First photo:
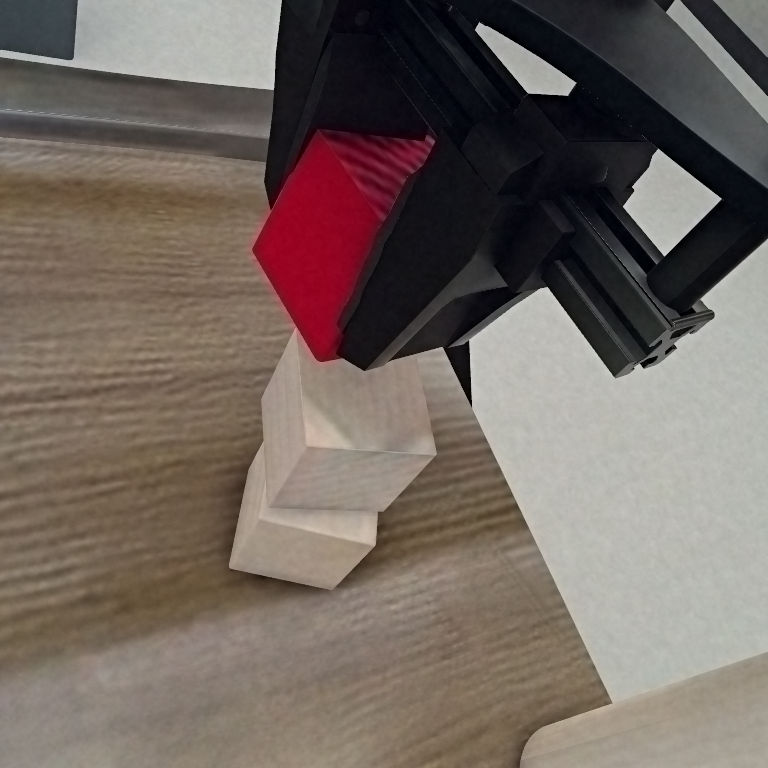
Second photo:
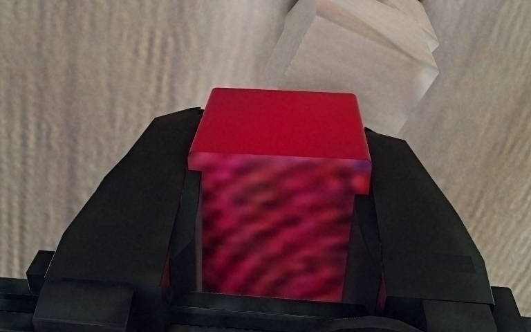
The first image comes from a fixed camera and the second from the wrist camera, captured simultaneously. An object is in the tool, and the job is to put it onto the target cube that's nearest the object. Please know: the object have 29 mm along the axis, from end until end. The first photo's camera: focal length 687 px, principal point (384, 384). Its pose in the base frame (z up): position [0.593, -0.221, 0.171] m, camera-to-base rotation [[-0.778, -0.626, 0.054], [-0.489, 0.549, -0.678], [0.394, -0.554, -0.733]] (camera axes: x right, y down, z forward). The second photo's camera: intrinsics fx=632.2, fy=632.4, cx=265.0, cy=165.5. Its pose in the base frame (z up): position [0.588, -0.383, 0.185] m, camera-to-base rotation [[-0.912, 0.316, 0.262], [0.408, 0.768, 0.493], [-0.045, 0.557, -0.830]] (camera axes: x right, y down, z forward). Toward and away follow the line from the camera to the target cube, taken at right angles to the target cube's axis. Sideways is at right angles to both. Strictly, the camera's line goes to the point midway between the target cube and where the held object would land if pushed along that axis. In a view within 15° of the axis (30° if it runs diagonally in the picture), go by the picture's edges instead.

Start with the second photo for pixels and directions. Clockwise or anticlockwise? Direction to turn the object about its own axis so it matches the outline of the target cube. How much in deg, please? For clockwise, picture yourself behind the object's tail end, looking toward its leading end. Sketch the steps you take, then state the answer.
Across its leading end, its midline runs from (211, 152) to (350, 159)
Matched to the target cube, that would run from (217, 128) to (342, 183)
So it's rolled about 23° anticlockwise
Answer: 23° clockwise

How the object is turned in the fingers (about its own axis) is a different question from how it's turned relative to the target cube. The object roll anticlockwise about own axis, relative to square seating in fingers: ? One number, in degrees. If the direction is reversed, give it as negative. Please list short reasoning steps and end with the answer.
Across its leading end, its midline runs from (211, 152) to (350, 159)
Square in the fingers, that would run from (211, 150) to (350, 161)
So it's rolled about 2° anticlockwise
Answer: +2

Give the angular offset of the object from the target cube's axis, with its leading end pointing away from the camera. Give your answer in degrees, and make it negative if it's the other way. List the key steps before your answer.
Leading end at (281, 156)
20 mm back along its center line: (278, 206)
If it were straight, that would be at (278, 216)
The difference has a component of 10.0 px nearer to the camera
At about 4.46 px/mm, that's 10.0 / 4.46 = 2.2 mm
Its tail end leans asin(2.2 / 20) = 6° that way, so its leading end points further from the camera
Answer: +6

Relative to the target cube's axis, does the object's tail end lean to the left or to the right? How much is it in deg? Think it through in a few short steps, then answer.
Leading end at (281, 156)
20 mm back along its center line: (278, 206)
If it were straight, that would be at (278, 216)
The difference has a component of 0.8 px to the right
At about 5.62 px/mm, that's 0.8 / 5.62 = 0.1 mm
Its tail end leans asin(0.1 / 20) = 0° that way
Answer: 0°

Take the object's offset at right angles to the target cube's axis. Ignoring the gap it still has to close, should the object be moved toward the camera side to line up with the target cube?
Yes

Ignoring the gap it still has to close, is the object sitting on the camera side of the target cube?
No
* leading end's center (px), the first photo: (341, 297)
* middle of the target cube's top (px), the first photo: (366, 388)
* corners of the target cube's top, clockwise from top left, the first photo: (294, 324), (415, 342), (439, 454), (306, 444)
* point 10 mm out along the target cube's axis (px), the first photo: (384, 362)
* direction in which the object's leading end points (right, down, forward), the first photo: [-0.48, 0.58, 0.66]
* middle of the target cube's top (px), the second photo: (346, 100)
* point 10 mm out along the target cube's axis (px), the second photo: (349, 122)
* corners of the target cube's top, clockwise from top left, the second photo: (316, 13), (441, 72), (371, 174), (256, 126)
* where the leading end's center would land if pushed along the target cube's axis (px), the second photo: (282, 118)
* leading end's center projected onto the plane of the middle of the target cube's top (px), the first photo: (316, 343)

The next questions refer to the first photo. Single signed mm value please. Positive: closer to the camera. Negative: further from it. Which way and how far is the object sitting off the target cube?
-3.7

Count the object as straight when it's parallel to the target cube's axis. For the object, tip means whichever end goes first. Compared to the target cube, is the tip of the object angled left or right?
Left.
